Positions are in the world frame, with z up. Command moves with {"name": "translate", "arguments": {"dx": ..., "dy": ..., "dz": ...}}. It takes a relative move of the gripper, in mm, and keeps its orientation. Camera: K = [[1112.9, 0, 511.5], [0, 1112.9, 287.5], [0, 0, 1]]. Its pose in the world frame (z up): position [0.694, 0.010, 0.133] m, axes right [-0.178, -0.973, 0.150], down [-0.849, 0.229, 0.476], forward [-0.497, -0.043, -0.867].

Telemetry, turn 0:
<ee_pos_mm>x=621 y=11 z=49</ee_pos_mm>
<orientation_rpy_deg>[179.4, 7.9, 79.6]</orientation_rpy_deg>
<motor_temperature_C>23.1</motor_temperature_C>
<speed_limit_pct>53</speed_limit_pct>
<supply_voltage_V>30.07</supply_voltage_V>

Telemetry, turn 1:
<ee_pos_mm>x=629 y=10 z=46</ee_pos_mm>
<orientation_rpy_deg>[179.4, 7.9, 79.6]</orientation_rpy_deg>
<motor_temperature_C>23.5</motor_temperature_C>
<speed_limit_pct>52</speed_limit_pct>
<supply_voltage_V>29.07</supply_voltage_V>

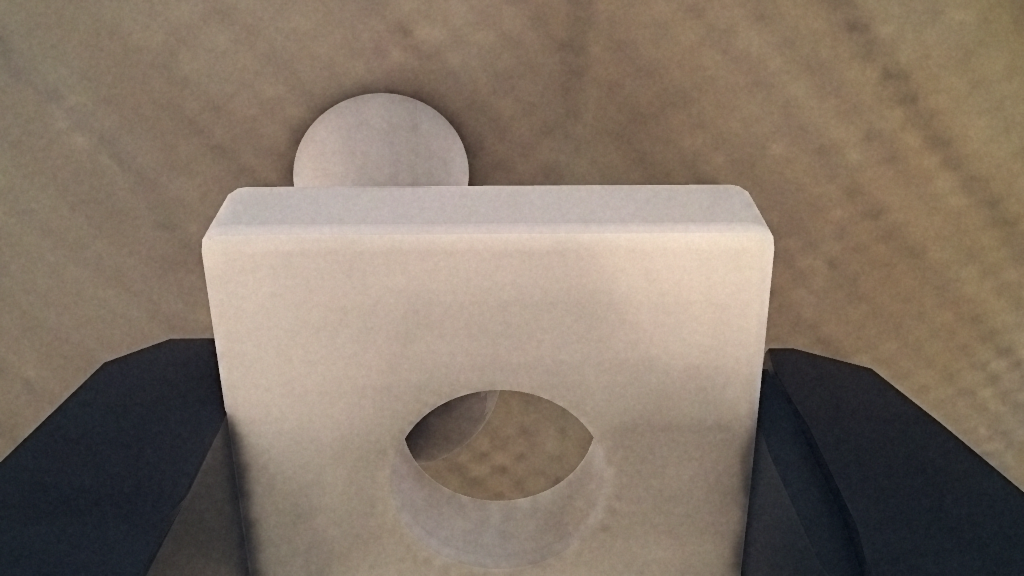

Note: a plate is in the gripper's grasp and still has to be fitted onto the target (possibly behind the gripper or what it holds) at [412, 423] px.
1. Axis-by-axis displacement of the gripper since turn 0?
x=8 y=-1 z=-3
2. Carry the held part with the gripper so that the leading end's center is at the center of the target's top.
{"name": "translate", "arguments": {"dx": -3, "dy": 8, "dz": -6}}
